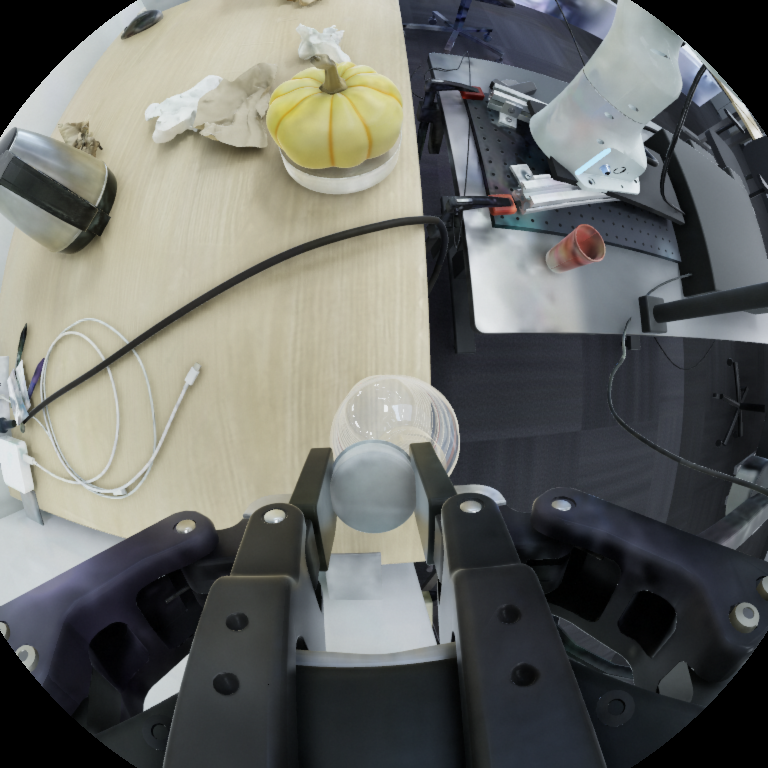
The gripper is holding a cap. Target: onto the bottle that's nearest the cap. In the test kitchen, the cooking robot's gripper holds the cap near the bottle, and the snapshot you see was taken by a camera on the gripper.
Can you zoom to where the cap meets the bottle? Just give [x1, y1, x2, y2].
[290, 370, 500, 580]
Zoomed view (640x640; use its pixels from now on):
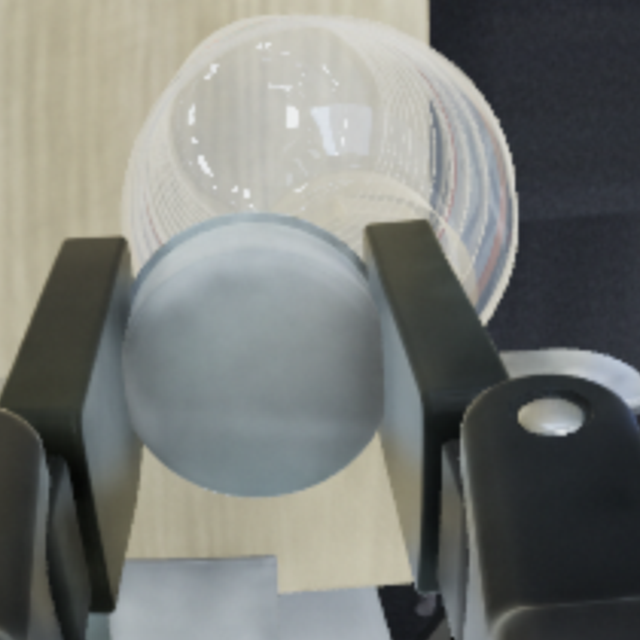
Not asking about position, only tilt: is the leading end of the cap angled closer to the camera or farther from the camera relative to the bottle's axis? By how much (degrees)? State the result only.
closer, 1°
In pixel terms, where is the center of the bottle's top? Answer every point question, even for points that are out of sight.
[368, 304]
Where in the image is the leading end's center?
[254, 340]
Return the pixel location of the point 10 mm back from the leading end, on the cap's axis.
[256, 375]
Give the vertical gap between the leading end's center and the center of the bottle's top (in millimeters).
2.5 mm
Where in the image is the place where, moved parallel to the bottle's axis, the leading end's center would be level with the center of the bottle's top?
[253, 332]
